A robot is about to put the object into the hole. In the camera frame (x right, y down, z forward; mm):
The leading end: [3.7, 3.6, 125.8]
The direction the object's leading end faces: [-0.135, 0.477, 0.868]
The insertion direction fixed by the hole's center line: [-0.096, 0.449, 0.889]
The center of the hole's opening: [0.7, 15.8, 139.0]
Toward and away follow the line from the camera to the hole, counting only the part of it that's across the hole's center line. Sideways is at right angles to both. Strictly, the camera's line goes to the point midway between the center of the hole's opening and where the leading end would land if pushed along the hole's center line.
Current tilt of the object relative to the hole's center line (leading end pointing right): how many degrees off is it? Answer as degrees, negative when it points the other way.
-2
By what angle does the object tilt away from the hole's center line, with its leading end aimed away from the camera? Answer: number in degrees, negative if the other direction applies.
-2
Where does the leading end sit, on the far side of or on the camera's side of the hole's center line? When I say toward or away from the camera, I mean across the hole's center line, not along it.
far side
